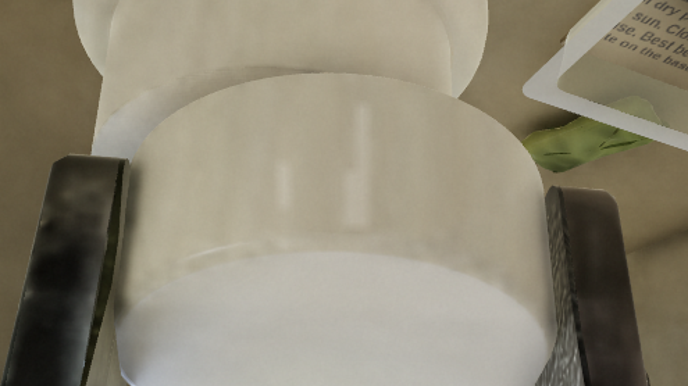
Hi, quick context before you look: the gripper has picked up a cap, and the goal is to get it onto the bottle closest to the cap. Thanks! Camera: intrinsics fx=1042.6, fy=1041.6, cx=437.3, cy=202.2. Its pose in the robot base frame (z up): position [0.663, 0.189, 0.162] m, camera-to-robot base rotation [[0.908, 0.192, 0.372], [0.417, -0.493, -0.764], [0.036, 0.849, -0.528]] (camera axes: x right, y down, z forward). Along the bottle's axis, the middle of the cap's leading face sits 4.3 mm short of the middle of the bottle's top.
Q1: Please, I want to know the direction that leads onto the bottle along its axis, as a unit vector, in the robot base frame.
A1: [0.00, 0.00, -1.00]
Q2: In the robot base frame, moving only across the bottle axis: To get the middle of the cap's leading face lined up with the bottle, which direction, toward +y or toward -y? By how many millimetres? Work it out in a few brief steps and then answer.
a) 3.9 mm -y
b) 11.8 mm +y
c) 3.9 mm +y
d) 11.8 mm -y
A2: Move to the right ≈ -6.8 mm, along [0.95, 0.30, 0.00]
Move further from the camera ≈ 2.0 mm, along [0.30, -0.95, 0.00]
y: -6.8 × 0.3 + 2.0 × -0.95 = -3.9 mm
Answer: a
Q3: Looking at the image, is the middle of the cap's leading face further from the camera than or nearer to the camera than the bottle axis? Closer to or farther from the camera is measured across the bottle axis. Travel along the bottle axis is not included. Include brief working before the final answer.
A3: Leading end at (339, 209), bottle at (279, 184)
Gap along the axis ≈ 4.3 mm
Pushed straight on, it lands at (340, 176)
Its miss has a component of 9.9 px nearer to the camera
Scale that way ≈ 4.82 px/mm
Offset = 9.9 / 4.82 = 2.1 mm
Answer: nearer
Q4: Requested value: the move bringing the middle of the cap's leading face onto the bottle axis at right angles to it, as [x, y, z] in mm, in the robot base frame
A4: [-5.9, -4.0, 0.0]
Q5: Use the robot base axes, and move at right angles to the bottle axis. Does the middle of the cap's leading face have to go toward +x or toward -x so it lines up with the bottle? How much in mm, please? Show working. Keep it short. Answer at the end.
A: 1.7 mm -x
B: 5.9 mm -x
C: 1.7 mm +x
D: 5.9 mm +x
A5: Move to the right ≈ -6.8 mm, along [0.95, 0.30, 0.00]
Move further from the camera ≈ 2.0 mm, along [0.30, -0.95, 0.00]
x: -6.8 × 0.95 + 2.0 × 0.3 = -5.9 mm
Answer: B
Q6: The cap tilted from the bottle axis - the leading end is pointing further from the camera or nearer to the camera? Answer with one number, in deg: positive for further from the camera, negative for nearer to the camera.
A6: 2
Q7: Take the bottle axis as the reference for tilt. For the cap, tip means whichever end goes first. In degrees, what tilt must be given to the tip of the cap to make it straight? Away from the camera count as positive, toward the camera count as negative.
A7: -2°
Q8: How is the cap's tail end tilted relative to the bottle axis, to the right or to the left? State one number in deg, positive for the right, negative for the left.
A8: 0
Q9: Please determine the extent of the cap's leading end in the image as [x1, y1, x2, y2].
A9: [127, 72, 543, 307]
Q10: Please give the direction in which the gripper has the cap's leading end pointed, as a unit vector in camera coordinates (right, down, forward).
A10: [-0.03, -0.83, 0.56]
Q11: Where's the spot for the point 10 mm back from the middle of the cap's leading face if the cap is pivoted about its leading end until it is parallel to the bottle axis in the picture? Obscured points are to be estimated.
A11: (338, 289)
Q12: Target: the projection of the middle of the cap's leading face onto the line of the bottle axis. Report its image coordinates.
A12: (277, 216)
